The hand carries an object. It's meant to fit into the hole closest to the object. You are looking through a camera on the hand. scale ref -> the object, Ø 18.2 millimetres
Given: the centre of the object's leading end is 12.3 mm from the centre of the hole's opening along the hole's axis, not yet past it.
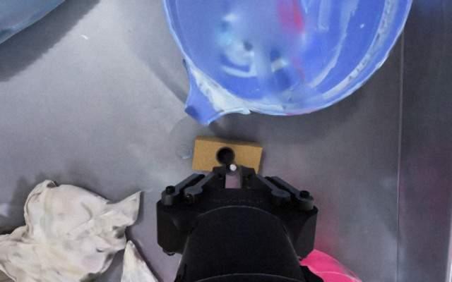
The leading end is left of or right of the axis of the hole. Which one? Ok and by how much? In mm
3.4 mm right
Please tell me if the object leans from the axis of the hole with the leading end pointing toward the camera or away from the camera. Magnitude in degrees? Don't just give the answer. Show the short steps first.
Leading end at (232, 168)
30 mm back along its center line: (233, 167)
If it were straight, that would be at (235, 178)
The difference has a component of 10.2 px toward the camera
At about 0.91 px/mm, that's 10.2 / 0.91 = 11.2 mm
Its tail end leans asin(11.2 / 30) = 22° that way, so its leading end points away from the camera
Final answer: 22° away
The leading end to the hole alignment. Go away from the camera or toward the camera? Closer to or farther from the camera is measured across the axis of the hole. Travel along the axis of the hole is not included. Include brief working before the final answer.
Leading end at (232, 168), hole at (225, 156)
Gap along the axis ≈ 12.3 mm
Pushed straight in, it lands at (231, 164)
Its miss has a component of 10.0 px away from the camera
Scale that way ≈ 0.78 px/mm
Offset = 10.0 / 0.78 = 12.8 mm
Final answer: toward
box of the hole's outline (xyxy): [217, 148, 233, 163]
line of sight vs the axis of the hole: 17°
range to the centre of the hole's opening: 24.6 cm
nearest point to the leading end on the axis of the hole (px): (226, 159)
